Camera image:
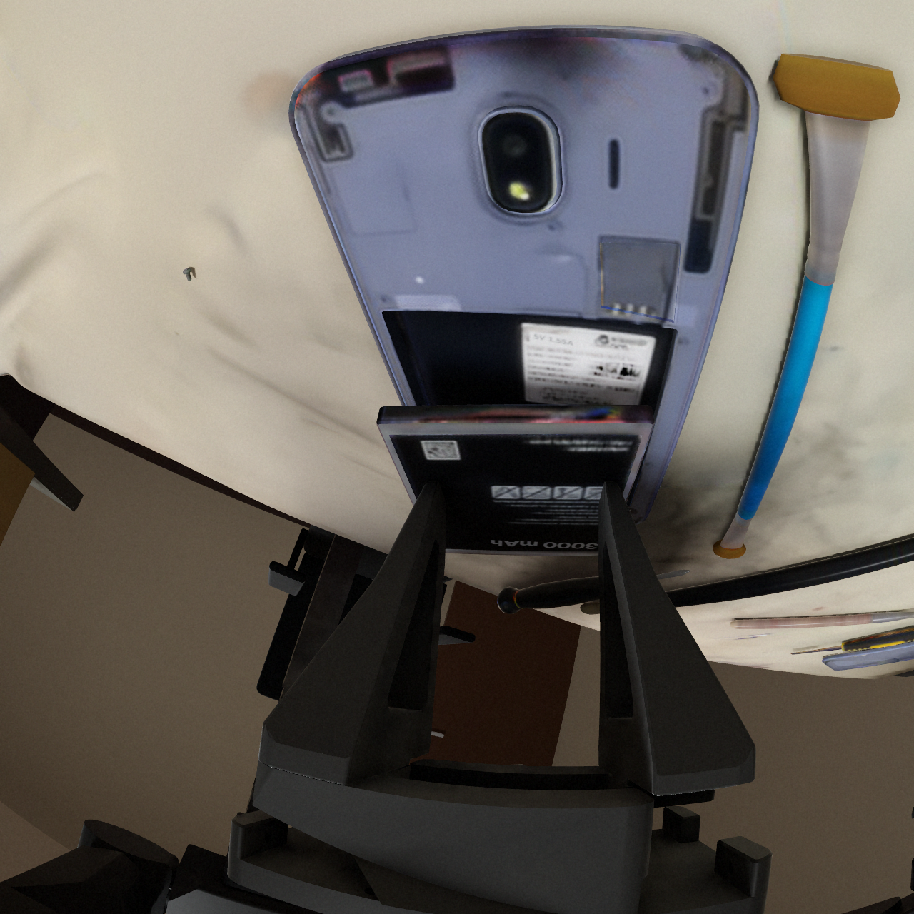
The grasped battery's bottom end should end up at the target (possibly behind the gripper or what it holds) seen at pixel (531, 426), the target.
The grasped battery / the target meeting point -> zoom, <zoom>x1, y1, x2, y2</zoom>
<zoom>300, 190, 790, 680</zoom>
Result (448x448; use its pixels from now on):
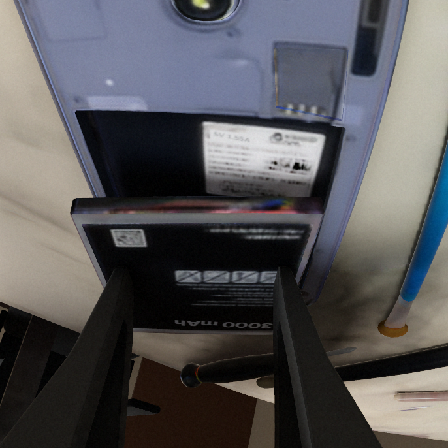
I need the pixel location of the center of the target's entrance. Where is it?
(212, 216)
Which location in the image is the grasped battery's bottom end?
(199, 274)
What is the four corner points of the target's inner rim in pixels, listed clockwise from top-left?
(72, 109), (348, 126), (302, 290), (132, 267)
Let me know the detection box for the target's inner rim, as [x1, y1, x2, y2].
[72, 109, 348, 290]
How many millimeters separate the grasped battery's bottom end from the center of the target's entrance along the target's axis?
11.9 mm
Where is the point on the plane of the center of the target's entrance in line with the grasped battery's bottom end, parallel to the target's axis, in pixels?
(206, 243)
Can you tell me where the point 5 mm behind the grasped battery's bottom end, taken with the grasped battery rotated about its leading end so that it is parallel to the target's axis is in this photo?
(196, 288)
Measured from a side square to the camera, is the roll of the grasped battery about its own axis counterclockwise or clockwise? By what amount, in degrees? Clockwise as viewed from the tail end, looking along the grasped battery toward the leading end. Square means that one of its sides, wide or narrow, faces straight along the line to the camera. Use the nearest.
2 degrees counterclockwise
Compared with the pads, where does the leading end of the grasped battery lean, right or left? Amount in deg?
0 degrees
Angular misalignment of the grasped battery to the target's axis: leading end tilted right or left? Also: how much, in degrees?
9 degrees left
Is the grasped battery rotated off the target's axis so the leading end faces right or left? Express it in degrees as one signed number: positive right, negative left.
-9
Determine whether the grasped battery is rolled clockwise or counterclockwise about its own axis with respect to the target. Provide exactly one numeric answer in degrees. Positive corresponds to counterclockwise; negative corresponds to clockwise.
-2
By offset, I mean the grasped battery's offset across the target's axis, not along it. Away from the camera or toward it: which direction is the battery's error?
Away from the camera.
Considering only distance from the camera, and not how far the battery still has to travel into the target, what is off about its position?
It is too far from the camera
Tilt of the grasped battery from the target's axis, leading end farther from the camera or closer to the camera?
Farther
